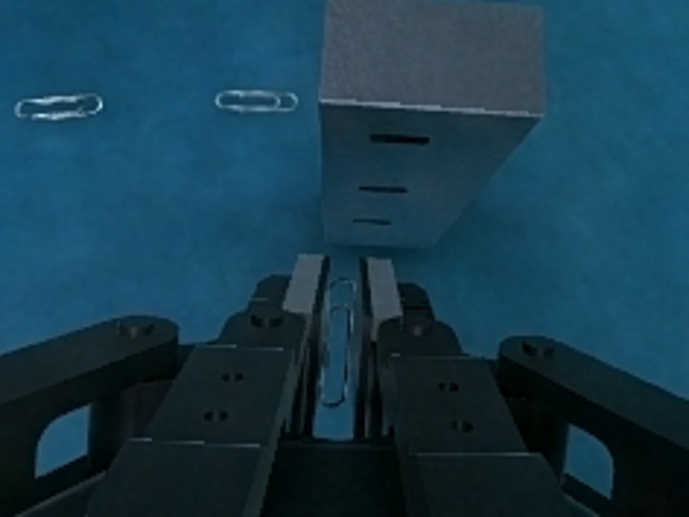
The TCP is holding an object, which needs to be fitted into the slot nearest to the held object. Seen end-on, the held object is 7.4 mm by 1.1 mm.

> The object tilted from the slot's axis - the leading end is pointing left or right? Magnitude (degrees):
0°

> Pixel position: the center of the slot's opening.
(383, 189)

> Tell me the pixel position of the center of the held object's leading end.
(342, 278)

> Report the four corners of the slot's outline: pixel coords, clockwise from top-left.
(358, 185), (409, 188), (406, 193), (357, 190)

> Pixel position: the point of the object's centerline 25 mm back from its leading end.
(334, 393)

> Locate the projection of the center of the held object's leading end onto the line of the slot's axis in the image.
(378, 279)

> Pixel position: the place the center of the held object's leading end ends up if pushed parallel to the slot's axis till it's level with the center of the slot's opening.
(348, 187)
